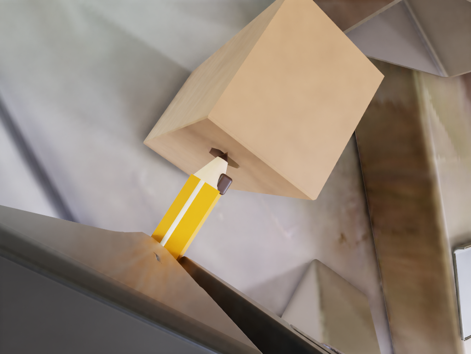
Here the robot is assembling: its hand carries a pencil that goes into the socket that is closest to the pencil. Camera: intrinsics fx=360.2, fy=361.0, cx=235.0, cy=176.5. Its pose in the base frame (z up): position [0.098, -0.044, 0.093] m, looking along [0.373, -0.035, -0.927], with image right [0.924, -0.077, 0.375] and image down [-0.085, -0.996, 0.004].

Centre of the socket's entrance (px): (222, 157)
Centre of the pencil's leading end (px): (227, 151)
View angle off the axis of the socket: 77°
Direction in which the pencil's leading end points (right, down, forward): [0.53, -0.84, 0.09]
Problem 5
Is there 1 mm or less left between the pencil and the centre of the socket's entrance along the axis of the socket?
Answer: Yes
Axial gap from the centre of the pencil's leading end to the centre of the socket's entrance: 0.0 mm
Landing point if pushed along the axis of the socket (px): (227, 151)
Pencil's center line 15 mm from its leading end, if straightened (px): (197, 200)
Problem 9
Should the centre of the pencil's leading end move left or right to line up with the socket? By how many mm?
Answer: 0.3 mm left
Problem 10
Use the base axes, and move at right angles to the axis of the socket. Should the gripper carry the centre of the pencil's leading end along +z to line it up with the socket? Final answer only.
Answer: No
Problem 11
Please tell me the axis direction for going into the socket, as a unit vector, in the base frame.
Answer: [0.62, 0.78, 0.00]
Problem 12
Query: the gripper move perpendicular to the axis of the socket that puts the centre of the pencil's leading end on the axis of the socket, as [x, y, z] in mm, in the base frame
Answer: [1.6, -1.3, -8.4]
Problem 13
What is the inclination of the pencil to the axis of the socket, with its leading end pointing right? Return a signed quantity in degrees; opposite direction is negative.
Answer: 0
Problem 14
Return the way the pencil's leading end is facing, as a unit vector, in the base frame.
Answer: [0.60, 0.79, 0.12]
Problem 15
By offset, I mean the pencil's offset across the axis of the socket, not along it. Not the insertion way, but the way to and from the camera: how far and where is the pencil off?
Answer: 8.7 mm too close to the camera
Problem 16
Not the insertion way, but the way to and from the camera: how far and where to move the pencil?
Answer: 8.7 mm farther from the camera
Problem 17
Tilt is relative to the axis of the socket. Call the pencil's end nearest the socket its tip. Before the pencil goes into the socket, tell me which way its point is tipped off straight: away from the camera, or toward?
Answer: Toward
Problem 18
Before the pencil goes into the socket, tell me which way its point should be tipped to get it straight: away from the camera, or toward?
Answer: Away
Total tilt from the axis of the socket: 7°
